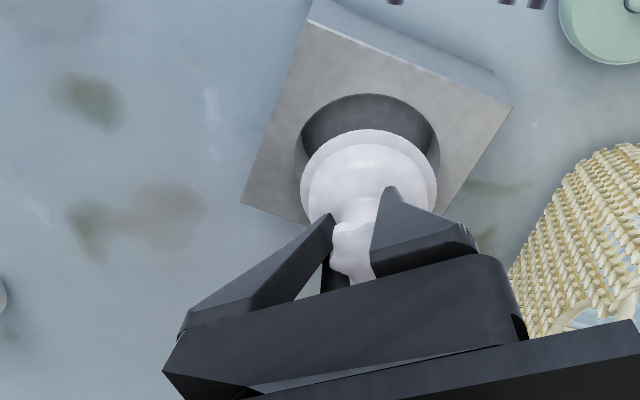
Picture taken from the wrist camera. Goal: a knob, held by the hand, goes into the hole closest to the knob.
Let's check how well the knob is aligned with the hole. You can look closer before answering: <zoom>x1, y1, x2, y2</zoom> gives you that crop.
<zoom>220, 30, 510, 320</zoom>
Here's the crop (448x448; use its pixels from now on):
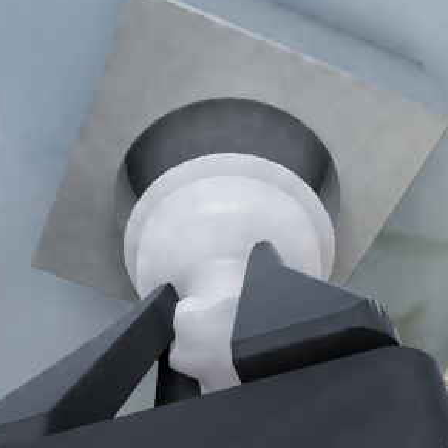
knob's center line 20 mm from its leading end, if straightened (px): (228, 292)
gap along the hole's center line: 5.2 mm
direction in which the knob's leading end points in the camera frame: [0.08, -0.52, 0.85]
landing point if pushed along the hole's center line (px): (228, 236)
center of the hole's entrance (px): (225, 204)

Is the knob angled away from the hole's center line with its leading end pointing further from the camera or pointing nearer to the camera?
further
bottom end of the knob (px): (228, 247)

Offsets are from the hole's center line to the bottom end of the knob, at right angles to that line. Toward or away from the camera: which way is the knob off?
Away from the camera

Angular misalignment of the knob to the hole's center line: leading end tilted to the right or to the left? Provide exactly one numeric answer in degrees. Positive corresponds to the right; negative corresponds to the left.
0
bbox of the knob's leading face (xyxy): [126, 152, 332, 330]
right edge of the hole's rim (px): (340, 203)
